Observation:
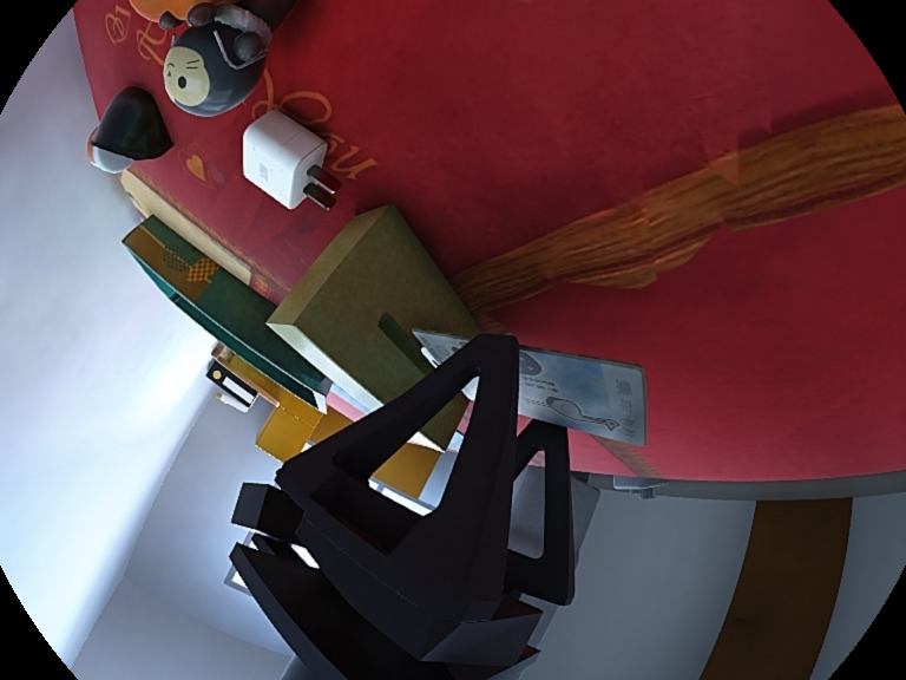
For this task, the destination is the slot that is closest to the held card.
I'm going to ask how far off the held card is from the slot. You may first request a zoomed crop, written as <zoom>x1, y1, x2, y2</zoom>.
<zoom>330, 130, 720, 520</zoom>
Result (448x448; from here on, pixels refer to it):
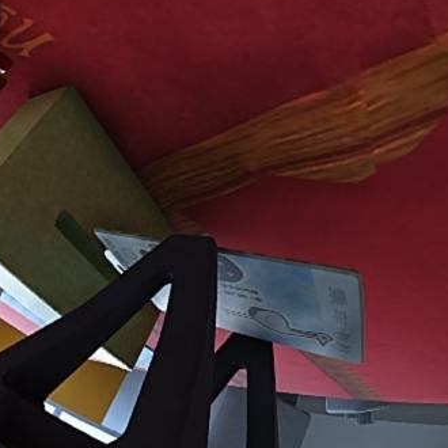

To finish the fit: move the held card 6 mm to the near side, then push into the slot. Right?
Not yet. Swing the held card's rear end 4 deg toward the top of the picture, pivoting on its leading end. Then make that move, and guide it straight in.
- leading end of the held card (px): (118, 269)
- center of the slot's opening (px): (105, 266)
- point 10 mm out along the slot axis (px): (124, 269)
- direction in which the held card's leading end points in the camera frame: [-0.74, -0.13, 0.66]
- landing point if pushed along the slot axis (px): (116, 269)
